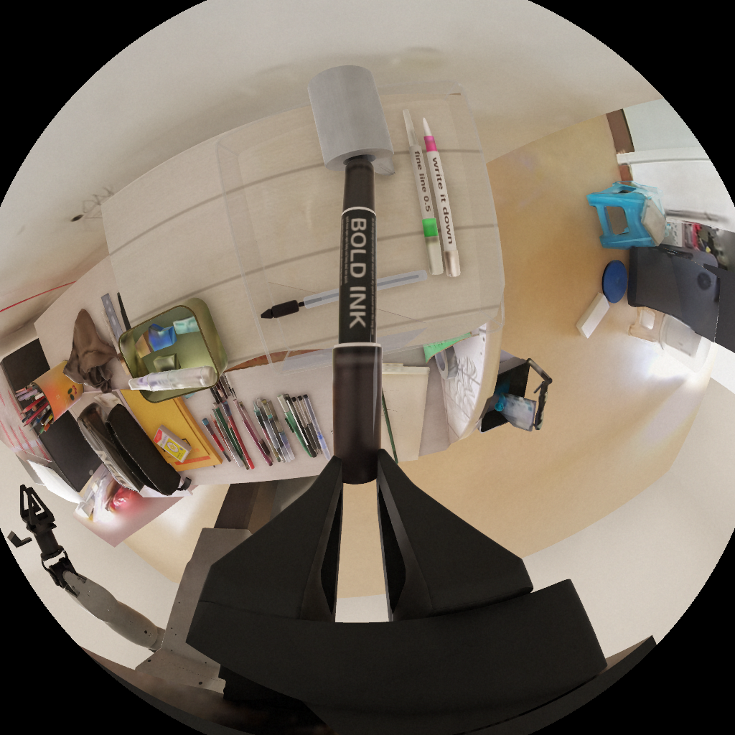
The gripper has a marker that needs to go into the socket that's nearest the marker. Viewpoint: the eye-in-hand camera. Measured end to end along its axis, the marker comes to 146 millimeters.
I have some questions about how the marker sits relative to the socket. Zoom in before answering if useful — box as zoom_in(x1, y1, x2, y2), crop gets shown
zoom_in(290, 130, 440, 280)
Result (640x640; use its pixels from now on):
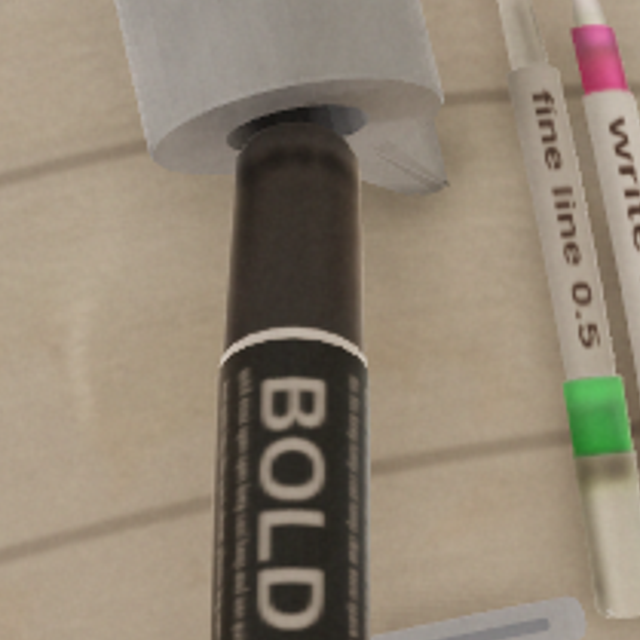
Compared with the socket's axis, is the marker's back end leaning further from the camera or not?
No
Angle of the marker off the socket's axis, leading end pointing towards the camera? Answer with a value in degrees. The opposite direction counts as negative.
-27.4
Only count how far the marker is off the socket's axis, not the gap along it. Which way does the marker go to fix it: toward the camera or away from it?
Away from the camera, 5.7 mm.
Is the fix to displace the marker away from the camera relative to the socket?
Yes
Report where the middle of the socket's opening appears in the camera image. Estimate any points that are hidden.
(297, 129)
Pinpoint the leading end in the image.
(300, 151)
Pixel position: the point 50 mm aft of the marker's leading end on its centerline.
(294, 512)
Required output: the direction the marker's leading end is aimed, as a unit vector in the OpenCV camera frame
[0.00, -1.00, 0.02]
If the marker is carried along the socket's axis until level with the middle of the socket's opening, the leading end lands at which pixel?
(292, 117)
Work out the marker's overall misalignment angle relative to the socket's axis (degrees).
28.9 degrees
